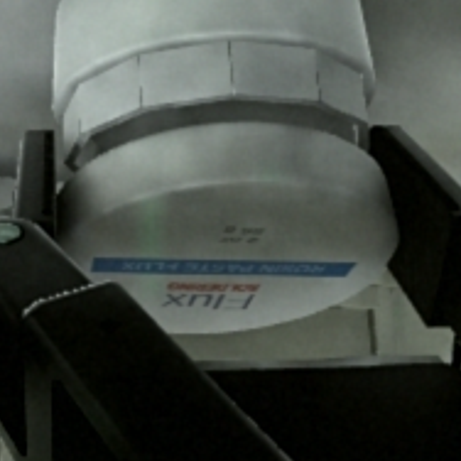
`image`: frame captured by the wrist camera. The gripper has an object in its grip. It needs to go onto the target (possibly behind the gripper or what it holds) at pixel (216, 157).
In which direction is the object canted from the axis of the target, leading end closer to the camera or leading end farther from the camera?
farther
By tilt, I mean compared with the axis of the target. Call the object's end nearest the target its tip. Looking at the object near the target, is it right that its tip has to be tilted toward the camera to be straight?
Yes
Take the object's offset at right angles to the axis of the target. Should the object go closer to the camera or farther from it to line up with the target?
Closer
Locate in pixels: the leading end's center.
(214, 212)
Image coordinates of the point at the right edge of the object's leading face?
(384, 194)
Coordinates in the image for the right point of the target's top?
(371, 145)
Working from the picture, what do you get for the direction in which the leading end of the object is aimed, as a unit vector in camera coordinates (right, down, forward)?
[-0.04, -0.83, 0.55]
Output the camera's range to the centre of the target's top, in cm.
15.6 cm
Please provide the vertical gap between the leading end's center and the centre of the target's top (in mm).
9
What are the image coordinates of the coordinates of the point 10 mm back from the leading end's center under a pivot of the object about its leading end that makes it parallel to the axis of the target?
(218, 264)
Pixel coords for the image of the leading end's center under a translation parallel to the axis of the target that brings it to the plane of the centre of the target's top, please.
(211, 169)
